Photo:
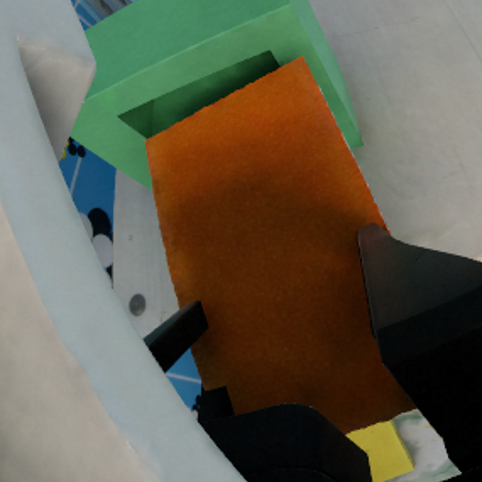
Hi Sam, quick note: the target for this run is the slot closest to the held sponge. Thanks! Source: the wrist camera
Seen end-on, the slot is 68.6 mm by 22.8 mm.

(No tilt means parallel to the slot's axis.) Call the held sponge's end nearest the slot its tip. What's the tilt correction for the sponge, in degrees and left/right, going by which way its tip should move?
11° right
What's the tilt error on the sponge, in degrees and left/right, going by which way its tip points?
11° left
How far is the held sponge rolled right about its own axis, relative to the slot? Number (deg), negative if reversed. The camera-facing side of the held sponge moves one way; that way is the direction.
1
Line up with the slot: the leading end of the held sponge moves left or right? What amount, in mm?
left, 11.2 mm
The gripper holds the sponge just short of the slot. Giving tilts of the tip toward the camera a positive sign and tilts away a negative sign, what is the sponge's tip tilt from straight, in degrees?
+2°
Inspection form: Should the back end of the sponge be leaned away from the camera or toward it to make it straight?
The back end should be leaned 2° toward the camera.
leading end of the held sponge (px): (231, 112)
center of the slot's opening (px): (201, 101)
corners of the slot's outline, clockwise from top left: (116, 116), (269, 49), (294, 86), (150, 143)
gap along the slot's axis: 7.2 mm
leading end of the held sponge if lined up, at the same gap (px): (201, 116)
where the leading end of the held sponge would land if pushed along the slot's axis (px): (230, 97)
